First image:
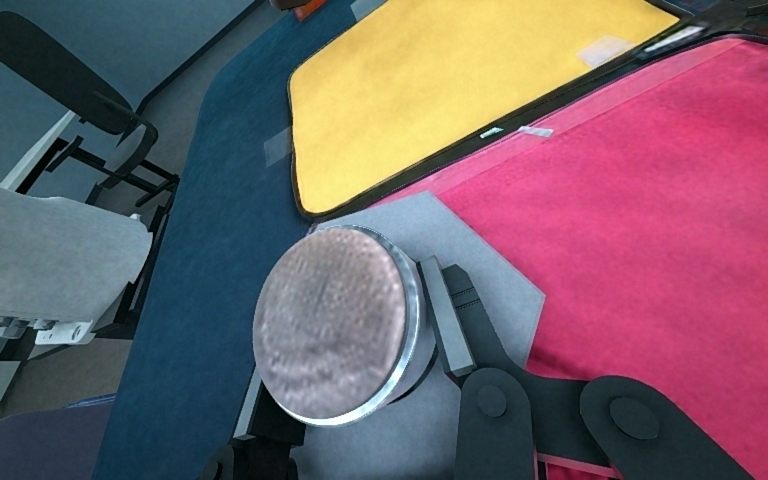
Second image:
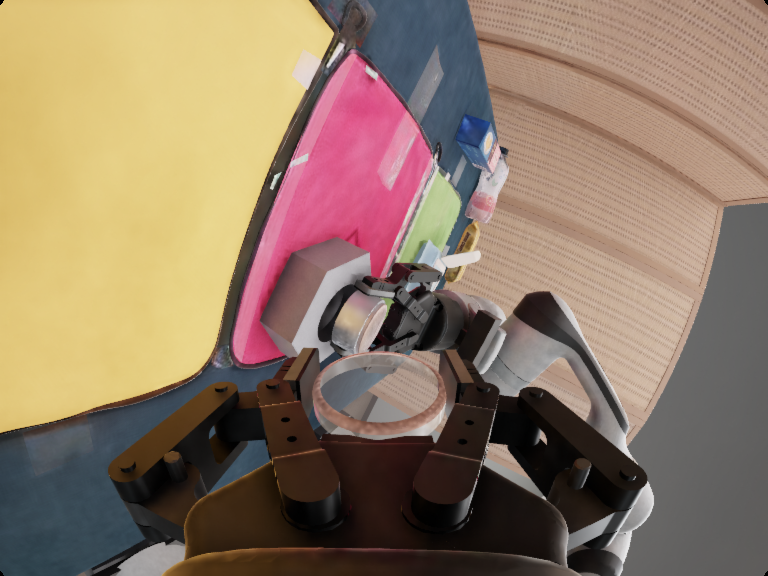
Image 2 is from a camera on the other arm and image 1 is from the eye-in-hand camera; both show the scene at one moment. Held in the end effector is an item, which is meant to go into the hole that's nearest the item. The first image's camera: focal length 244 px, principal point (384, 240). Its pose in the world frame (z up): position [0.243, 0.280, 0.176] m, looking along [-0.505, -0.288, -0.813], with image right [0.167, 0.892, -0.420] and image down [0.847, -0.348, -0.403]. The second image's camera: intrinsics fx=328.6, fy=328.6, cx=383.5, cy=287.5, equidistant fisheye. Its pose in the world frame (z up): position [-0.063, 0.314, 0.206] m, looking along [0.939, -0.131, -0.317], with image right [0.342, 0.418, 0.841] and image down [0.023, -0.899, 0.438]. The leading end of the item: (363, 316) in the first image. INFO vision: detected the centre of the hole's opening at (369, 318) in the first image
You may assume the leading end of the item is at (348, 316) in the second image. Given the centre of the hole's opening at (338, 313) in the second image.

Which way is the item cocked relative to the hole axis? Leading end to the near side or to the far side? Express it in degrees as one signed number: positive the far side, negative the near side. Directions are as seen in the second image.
-4
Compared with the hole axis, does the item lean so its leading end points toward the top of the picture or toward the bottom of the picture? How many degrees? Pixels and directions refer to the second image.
down, 2°
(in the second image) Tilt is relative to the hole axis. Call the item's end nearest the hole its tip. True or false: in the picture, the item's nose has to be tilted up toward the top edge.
True
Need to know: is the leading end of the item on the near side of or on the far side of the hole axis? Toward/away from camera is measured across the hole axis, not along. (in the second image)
far side
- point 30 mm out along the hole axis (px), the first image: (327, 305)
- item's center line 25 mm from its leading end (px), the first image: (325, 311)
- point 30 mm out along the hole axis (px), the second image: (364, 328)
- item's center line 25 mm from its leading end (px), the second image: (370, 328)
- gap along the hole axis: 0.98 cm
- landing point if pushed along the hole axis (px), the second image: (340, 311)
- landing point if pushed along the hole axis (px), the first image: (375, 320)
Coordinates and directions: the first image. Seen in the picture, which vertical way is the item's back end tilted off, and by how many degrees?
Down, 4°
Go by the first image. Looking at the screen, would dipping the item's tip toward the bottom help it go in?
Yes
